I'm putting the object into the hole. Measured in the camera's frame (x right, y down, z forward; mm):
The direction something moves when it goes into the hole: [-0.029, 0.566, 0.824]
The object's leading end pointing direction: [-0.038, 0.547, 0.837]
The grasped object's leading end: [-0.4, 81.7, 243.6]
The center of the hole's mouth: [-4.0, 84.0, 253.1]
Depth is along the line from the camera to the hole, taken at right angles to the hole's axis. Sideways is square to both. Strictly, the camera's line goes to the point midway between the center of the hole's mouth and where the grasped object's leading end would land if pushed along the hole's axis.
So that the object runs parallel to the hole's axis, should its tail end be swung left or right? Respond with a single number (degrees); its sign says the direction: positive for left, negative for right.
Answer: 1
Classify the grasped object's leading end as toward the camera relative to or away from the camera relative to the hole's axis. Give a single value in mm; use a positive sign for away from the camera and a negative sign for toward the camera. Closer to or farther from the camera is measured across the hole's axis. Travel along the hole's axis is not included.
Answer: -3.2
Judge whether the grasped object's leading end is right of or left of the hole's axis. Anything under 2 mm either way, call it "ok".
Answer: right
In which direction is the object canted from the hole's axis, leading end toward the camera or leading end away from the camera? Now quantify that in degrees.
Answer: 1° away
